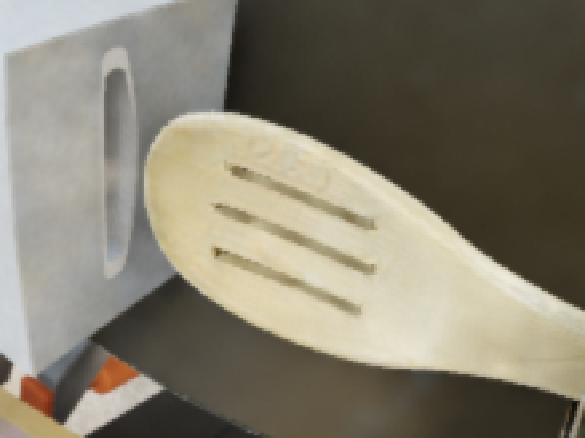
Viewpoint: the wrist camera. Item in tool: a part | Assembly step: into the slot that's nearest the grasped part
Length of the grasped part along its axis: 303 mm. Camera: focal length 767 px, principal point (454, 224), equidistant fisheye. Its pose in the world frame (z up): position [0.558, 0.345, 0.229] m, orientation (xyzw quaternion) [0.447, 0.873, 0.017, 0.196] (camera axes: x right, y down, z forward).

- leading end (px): (146, 177)
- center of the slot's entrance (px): (120, 167)
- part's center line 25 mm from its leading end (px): (221, 211)
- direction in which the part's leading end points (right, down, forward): [-0.92, -0.36, 0.17]
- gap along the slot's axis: 6.0 mm
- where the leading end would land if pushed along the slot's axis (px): (130, 169)
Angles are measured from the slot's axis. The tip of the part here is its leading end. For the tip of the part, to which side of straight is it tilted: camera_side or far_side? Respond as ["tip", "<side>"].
["tip", "camera_side"]
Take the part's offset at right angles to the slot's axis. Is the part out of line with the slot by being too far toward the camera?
No
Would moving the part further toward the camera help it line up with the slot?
Yes
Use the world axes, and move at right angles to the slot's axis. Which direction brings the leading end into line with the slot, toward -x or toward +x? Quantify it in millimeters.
1.2 mm -x
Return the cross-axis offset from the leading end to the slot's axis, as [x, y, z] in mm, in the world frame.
[-1.2, -0.3, 4.4]
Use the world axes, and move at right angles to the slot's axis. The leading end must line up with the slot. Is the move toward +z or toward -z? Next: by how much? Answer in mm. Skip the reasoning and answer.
4.4 mm +z
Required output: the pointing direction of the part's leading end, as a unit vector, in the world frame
[0.26, -0.96, 0.07]
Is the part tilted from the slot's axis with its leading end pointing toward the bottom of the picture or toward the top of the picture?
down
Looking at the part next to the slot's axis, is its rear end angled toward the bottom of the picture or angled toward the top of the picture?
up
